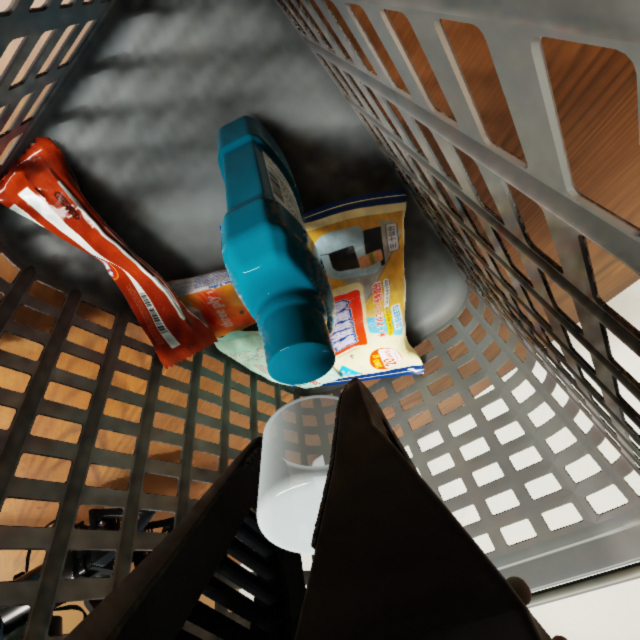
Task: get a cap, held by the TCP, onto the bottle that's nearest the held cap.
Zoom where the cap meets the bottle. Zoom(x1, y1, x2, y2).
zoom(190, 260, 450, 520)
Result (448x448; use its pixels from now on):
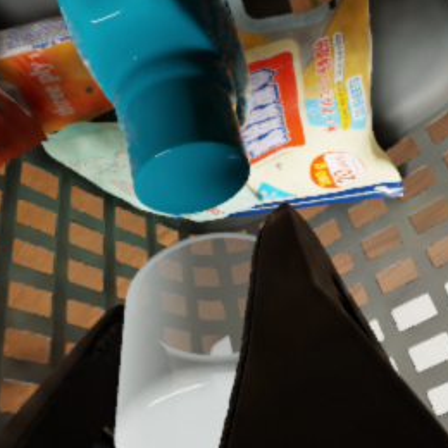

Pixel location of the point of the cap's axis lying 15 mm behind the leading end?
(227, 375)

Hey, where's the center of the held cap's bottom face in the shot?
(219, 300)

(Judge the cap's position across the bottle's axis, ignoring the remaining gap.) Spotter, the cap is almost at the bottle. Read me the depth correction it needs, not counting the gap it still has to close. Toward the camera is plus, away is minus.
-5.8 mm

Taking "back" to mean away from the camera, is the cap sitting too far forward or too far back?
too far forward

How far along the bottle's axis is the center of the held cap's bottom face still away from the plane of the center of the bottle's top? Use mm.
29.7 mm

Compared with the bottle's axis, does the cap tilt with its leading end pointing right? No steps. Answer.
yes

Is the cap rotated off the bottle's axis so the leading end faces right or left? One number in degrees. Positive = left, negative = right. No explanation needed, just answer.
-5

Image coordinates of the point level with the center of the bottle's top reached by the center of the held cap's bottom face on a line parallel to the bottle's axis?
(191, 168)

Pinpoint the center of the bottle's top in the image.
(193, 184)

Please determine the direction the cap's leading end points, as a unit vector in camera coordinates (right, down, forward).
[-0.08, -0.51, 0.86]

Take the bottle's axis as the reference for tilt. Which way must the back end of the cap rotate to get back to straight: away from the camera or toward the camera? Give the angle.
Away from the camera, 17°

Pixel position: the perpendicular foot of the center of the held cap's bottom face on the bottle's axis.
(221, 314)

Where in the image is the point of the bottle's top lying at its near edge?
(185, 147)

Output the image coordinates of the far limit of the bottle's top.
(200, 215)
